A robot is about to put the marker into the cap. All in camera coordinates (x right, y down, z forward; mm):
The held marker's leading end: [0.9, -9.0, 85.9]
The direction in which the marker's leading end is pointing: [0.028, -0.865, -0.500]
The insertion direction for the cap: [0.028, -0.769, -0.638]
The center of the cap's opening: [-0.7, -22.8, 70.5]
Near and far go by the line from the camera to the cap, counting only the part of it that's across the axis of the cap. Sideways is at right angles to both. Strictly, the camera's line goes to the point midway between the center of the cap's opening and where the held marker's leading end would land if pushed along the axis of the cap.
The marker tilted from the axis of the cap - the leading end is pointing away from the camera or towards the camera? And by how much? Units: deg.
10° away
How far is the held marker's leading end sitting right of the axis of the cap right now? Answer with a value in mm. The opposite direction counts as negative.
+2
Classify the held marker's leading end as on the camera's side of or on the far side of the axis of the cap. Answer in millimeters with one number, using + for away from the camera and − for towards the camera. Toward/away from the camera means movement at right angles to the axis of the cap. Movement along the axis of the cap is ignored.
+3
